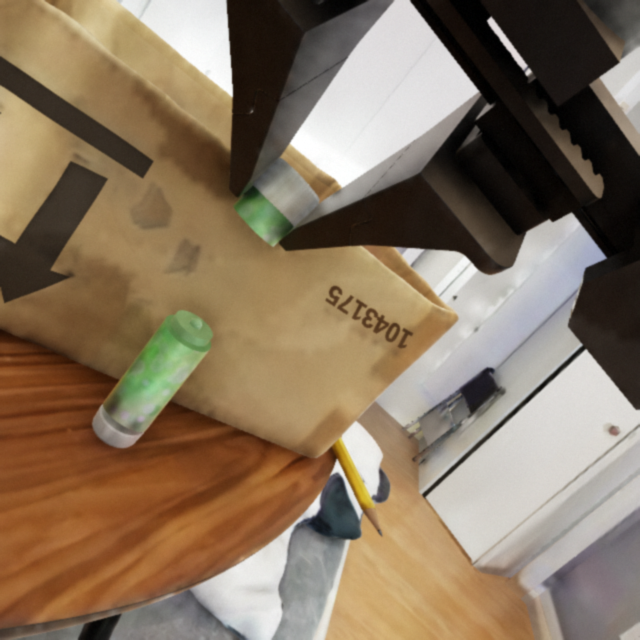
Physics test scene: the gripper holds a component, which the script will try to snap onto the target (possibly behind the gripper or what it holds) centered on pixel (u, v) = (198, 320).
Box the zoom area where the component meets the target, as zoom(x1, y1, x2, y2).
zoom(110, 140, 360, 390)
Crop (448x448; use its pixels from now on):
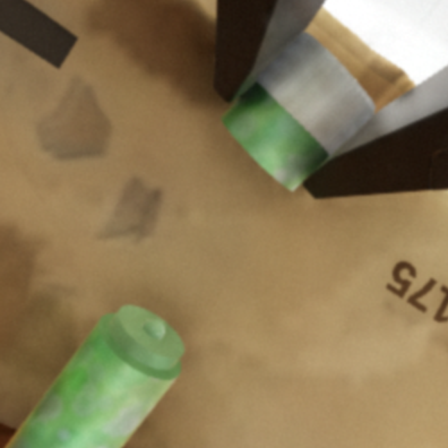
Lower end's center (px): (257, 154)
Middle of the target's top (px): (158, 323)
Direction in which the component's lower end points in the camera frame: [-0.73, 0.67, 0.14]
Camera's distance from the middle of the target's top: 18.0 cm
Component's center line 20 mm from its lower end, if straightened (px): (325, 67)
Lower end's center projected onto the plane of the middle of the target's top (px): (140, 302)
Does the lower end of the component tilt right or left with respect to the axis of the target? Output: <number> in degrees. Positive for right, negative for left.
-7.1
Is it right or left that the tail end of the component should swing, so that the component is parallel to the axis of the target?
Left
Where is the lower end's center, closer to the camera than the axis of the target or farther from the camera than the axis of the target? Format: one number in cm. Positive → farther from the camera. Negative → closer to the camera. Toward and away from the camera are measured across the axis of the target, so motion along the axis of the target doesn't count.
0.3
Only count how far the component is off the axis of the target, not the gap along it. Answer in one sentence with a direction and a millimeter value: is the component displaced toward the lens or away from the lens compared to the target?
It is displaced 3 mm away from the lens.
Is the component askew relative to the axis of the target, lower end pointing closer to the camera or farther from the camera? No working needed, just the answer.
Closer
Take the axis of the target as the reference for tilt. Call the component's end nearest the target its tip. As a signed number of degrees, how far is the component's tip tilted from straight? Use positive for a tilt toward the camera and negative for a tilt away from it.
+7.4°
